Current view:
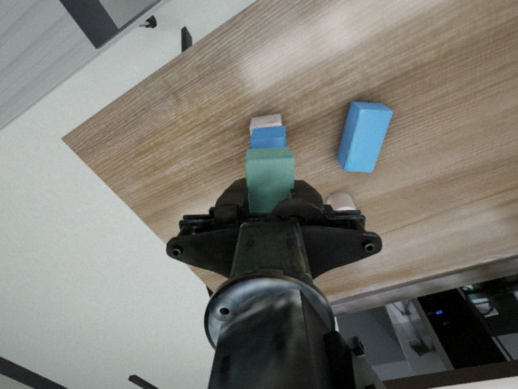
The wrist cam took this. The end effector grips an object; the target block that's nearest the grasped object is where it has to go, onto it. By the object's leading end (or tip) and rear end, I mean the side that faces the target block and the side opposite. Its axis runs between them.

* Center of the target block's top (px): (270, 172)
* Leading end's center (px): (269, 188)
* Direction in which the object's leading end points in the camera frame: [0.04, -0.38, 0.92]
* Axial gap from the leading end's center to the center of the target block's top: 34.2 mm
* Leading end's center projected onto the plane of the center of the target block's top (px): (270, 167)
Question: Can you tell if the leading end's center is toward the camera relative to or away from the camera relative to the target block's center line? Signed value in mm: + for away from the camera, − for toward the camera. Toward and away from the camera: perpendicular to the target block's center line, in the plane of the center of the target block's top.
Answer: -4.5
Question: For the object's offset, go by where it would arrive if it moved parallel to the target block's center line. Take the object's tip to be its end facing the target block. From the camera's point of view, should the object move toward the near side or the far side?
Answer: Toward the far side.
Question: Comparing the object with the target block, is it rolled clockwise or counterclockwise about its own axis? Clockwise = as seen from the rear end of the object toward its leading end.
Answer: Clockwise
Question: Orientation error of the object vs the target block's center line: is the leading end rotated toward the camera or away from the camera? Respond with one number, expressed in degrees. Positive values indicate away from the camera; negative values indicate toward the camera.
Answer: 11
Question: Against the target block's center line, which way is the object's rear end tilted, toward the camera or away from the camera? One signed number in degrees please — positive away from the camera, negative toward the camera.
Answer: -11
